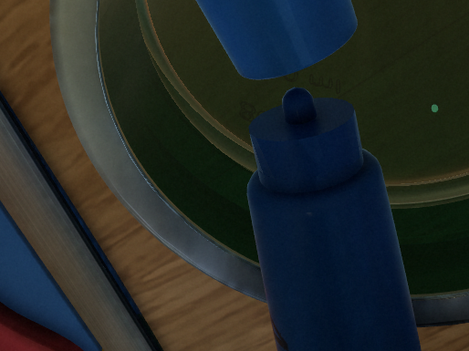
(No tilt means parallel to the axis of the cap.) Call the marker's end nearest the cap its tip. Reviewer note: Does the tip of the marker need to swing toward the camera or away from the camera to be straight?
The tip needs to swing 4° toward the camera.

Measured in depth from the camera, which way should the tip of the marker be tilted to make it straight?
Toward the camera

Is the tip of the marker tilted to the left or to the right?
The tip is tilted to the right.

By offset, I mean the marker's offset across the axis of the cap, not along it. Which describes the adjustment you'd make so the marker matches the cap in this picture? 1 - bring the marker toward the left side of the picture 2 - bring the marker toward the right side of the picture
2

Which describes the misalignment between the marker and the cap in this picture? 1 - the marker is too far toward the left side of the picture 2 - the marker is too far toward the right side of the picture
1
